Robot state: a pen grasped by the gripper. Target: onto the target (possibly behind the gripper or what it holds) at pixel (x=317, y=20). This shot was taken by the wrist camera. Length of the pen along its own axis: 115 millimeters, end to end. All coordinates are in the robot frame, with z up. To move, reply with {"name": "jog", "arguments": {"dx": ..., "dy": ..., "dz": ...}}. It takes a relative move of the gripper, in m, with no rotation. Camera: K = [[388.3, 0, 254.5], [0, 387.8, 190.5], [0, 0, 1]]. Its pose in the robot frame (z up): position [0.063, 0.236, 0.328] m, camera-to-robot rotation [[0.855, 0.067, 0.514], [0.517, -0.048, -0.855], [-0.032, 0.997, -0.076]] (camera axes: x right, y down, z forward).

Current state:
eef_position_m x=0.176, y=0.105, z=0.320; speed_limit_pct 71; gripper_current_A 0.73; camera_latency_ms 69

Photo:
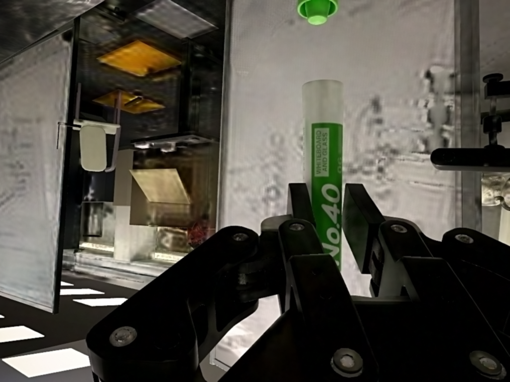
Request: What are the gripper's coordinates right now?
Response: x=0.176, y=0.105, z=0.320
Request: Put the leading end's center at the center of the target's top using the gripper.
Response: {"name": "jog", "arguments": {"dx": 0.001, "dy": -0.006, "dz": -0.033}}
